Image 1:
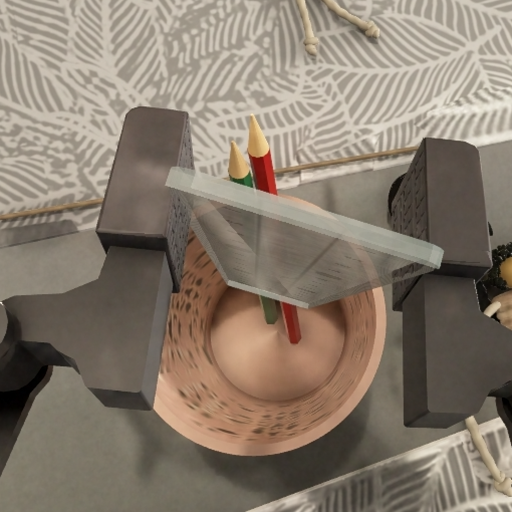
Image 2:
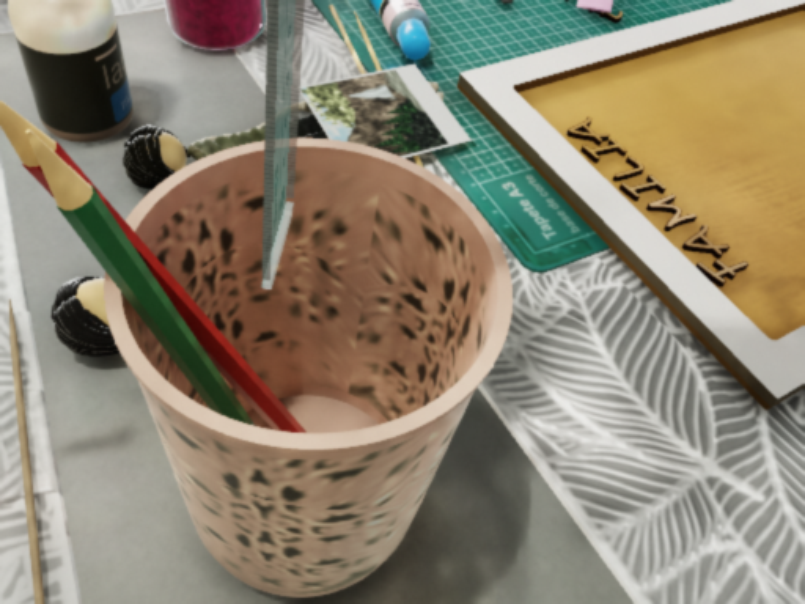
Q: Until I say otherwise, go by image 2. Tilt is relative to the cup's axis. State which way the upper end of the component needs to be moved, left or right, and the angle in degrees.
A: Left, 2 degrees

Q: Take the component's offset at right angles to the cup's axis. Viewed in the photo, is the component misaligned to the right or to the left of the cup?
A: Left

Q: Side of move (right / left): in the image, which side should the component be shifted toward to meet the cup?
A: Right

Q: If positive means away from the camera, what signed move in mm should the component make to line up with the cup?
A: -3 mm

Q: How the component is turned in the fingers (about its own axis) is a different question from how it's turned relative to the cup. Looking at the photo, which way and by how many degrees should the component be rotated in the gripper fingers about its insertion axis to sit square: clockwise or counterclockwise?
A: counterclockwise, 12°

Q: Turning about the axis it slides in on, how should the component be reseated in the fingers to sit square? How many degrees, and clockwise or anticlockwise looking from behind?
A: 12 degrees anticlockwise

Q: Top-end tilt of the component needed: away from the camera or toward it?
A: The top end needs tilting 6° toward the camera.

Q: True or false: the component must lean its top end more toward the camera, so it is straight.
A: True

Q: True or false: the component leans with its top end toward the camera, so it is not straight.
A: False
